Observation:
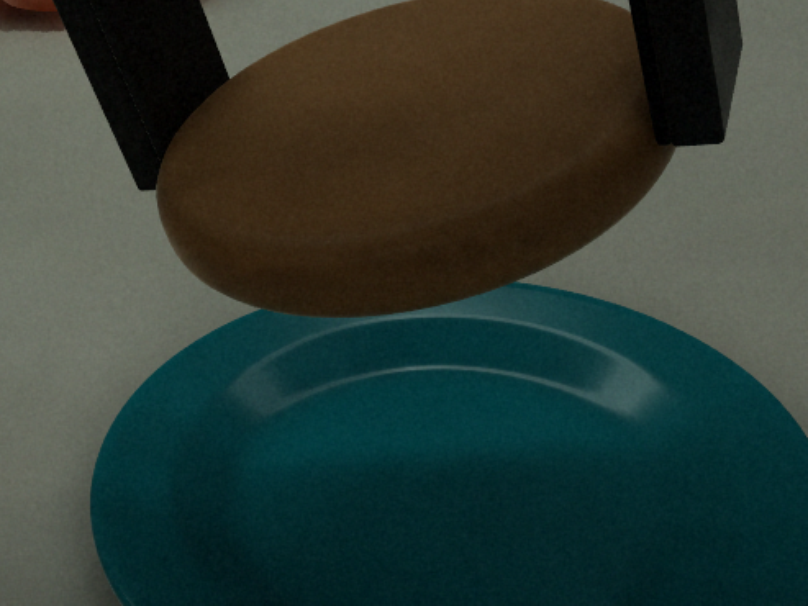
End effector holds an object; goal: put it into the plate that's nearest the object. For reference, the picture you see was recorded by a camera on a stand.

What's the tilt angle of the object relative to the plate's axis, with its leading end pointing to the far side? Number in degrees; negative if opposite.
7

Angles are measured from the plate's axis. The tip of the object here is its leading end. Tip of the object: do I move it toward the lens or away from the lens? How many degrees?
Toward the lens, 7°

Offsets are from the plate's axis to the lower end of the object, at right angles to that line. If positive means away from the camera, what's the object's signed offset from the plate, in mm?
+2.7 mm

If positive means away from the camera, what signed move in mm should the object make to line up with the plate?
-2.7 mm

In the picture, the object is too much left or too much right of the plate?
Too much left

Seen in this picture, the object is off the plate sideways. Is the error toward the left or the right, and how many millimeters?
Toward the left, 3.3 mm

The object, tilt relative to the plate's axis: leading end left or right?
Right

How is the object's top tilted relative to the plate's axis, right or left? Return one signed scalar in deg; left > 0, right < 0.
13

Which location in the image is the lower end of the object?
(417, 165)

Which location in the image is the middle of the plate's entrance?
(443, 447)

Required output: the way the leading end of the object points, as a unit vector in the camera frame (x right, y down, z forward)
[0.29, 0.82, 0.50]

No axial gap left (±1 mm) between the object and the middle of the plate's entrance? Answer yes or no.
No

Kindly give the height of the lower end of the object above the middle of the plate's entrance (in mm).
42.5 mm

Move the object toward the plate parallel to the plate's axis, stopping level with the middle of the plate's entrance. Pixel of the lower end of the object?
(420, 436)

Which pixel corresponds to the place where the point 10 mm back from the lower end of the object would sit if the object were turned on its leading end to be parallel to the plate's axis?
(416, 92)
